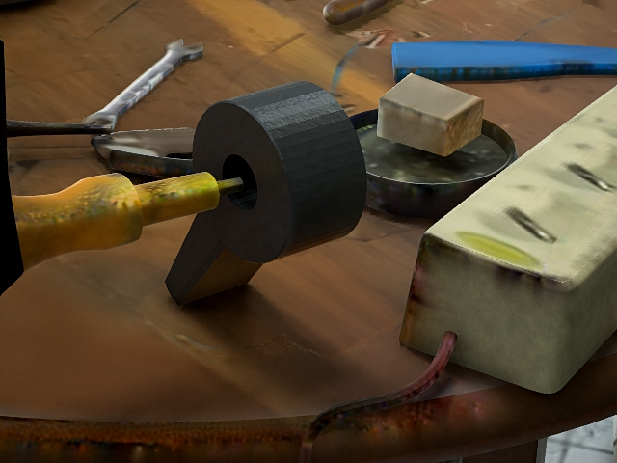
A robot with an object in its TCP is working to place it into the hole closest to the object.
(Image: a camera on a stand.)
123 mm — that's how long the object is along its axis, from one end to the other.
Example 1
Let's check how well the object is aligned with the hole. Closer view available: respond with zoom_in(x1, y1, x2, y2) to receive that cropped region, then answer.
zoom_in(110, 120, 270, 280)
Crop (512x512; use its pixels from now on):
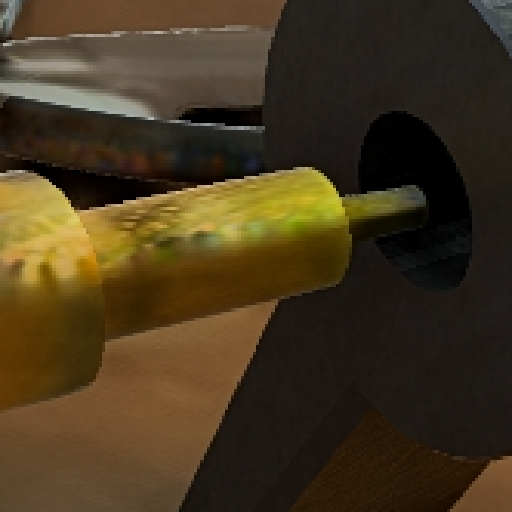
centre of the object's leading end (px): (415, 207)
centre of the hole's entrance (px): (414, 204)
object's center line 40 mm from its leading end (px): (43, 285)
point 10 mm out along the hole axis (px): (325, 231)

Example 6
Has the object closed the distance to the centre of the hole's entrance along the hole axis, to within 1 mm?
yes
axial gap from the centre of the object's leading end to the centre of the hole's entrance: 0.3 mm
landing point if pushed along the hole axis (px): (418, 206)
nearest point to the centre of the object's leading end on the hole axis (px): (411, 205)

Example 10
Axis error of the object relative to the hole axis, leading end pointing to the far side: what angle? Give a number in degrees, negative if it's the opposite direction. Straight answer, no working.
1

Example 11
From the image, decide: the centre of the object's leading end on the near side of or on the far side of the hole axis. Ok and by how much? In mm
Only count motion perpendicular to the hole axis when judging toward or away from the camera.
near side, 0.5 mm

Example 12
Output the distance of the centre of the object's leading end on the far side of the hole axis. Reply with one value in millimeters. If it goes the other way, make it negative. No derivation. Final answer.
-0.5
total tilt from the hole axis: 4 degrees
